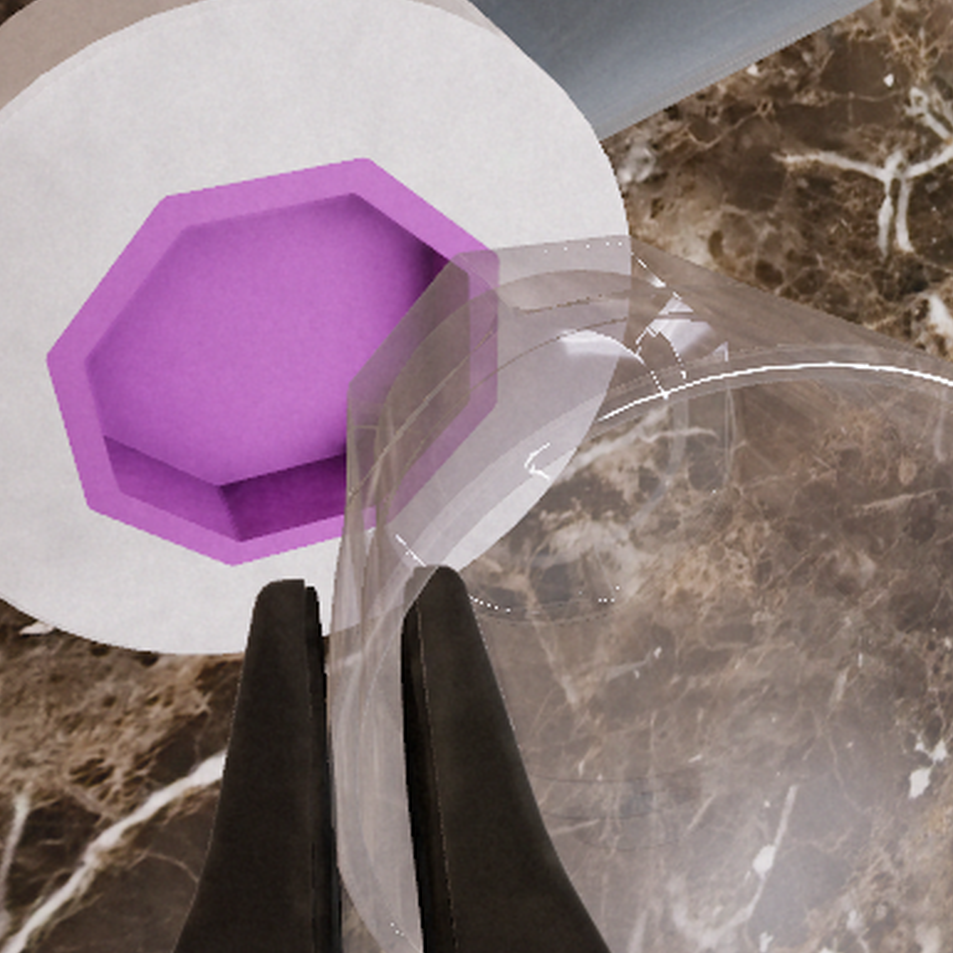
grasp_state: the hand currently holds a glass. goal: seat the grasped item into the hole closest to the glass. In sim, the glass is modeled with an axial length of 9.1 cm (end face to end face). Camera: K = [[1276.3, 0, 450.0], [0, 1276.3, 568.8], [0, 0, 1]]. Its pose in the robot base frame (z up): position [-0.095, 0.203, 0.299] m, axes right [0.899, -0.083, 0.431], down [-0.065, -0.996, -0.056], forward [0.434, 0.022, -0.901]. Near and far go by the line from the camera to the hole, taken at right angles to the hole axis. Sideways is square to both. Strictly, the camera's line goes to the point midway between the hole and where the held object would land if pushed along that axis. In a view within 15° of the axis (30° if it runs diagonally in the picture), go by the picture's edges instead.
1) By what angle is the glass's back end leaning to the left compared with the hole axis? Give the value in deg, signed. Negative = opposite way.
4

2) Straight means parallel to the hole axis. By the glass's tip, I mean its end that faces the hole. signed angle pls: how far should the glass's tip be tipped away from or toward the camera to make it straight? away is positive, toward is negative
-21°

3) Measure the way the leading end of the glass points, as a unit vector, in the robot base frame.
[0.27, 0.48, -0.84]

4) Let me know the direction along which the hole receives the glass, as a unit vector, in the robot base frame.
[0.00, 0.69, -0.72]

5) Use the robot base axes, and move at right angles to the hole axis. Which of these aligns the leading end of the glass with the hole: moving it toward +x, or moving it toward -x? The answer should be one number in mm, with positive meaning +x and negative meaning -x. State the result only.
-30.7
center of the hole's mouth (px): (292, 383)
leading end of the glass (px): (547, 435)
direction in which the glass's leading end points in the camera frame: [-0.15, -0.45, 0.88]
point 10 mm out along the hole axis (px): (309, 416)
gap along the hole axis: 34.4 mm
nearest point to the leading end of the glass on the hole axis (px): (354, 505)
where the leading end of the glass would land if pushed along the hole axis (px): (467, 323)
